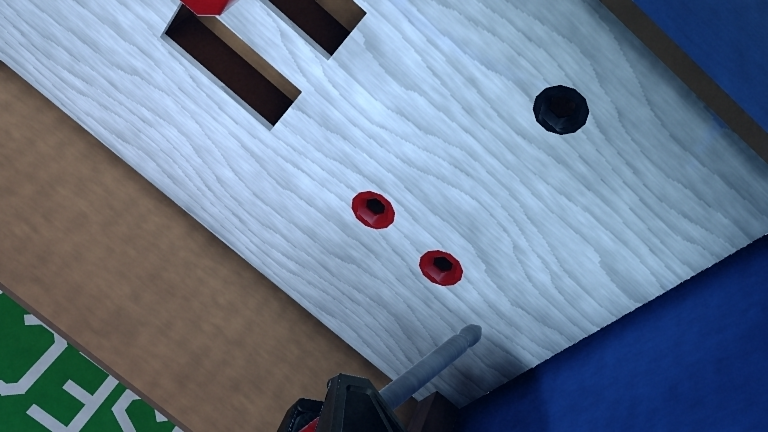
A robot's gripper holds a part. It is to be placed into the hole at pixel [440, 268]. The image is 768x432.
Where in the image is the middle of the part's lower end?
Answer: [478, 328]
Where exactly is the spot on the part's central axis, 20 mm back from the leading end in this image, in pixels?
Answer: [425, 370]
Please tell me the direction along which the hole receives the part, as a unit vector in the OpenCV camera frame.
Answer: [0.34, -0.57, 0.75]
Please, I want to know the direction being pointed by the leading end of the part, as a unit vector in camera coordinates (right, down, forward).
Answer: [0.57, -0.27, 0.77]
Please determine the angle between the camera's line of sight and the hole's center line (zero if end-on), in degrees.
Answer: 43
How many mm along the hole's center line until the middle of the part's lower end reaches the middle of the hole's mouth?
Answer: 17.9 mm
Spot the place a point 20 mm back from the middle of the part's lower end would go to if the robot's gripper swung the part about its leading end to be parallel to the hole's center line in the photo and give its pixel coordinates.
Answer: [450, 402]
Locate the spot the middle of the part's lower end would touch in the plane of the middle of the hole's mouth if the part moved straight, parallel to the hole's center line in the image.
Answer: [499, 272]
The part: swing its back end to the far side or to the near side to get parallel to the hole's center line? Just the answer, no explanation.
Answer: Far side
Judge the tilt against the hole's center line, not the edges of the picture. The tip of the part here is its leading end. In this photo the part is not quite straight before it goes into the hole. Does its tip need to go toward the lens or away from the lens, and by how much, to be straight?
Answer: Toward the lens, 11°
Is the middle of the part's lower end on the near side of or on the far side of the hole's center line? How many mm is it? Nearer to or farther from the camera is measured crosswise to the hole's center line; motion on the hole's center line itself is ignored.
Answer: 5.8 mm to the near side
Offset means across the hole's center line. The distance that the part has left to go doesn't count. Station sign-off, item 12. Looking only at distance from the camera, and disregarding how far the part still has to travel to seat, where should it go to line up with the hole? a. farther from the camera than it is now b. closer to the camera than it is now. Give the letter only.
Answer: a
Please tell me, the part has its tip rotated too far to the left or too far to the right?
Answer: Too far to the right.
